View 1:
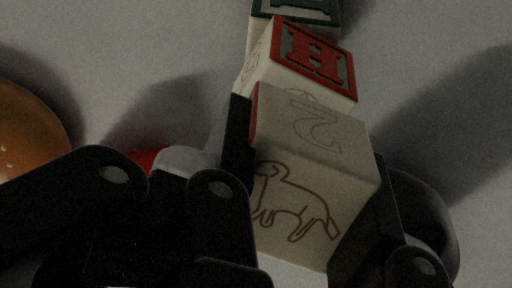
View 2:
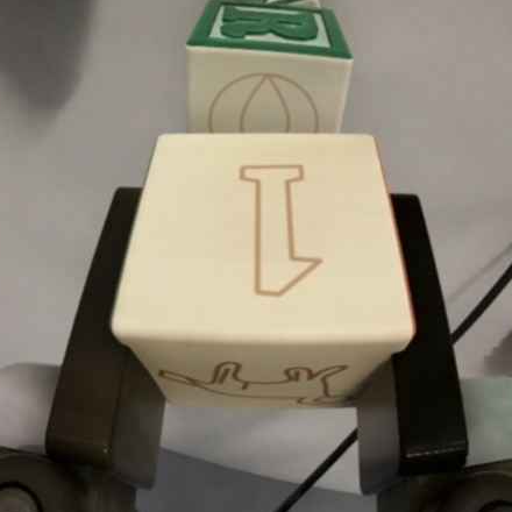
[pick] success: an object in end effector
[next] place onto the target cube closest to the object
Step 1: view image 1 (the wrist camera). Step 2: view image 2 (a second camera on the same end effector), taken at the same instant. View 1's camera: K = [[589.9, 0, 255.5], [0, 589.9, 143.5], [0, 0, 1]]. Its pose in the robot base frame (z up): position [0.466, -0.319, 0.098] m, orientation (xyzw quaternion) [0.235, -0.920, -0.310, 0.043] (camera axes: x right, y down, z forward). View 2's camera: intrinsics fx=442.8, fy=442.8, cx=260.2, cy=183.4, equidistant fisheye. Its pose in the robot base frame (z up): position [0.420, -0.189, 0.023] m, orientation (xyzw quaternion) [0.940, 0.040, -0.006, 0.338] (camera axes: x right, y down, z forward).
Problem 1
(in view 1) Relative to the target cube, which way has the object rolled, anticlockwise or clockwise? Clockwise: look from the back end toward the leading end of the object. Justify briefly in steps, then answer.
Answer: Across its leading end, its midline runs from (235, 124) to (340, 164)
Matched to the target cube, that would run from (237, 120) to (338, 168)
So it's rolled about 5° anticlockwise
Answer: anticlockwise
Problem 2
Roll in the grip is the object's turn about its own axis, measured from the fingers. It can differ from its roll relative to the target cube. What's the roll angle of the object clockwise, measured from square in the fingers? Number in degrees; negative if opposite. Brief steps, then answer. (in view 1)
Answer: Across its leading end, its midline runs from (235, 124) to (340, 164)
Square in the fingers, that would run from (236, 123) to (340, 165)
So it's rolled about 1° anticlockwise
Answer: -1
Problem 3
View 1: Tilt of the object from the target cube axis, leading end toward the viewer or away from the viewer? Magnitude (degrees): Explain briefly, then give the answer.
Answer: If it were straight, the object would be seen about 36° from end-on
It's seen about 29° from end-on
Its back end leans 36 - 29 = 7° toward the viewer, so its leading end points away from the viewer
Answer: away, 7 degrees
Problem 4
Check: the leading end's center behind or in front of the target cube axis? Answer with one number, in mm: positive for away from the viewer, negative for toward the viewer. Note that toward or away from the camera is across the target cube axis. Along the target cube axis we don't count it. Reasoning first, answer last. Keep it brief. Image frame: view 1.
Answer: View 1: leading end at (289, 145), target cube at (289, 119)
View 2: leading end at (266, 199), target cube at (263, 124)
Let g be the gap along the axis, d the offset away from view 1's camera, and s the offset to the right in view 1
s ≈ 0.2 mm
In view 1 it looks 6.9 mm out along the axis: 0.56 g + 0.83 d = 6.9
In view 2 it looks 11.9 mm out along the axis: 0.53 g - 0.76 d + 0.38 s = 11.9
Solving: g = 17.4 mm, d = -3.4 mm
Answer: -3.4
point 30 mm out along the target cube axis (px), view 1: (286, 184)
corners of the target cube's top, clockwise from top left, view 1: (269, 56), (360, 102), (306, 173), (221, 135)
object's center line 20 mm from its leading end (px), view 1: (291, 185)
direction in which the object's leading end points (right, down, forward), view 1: [0.02, -0.48, 0.88]
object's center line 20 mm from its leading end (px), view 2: (263, 312)
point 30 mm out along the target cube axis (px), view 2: (255, 242)
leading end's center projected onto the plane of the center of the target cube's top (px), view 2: (269, 138)
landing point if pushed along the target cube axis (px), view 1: (290, 109)
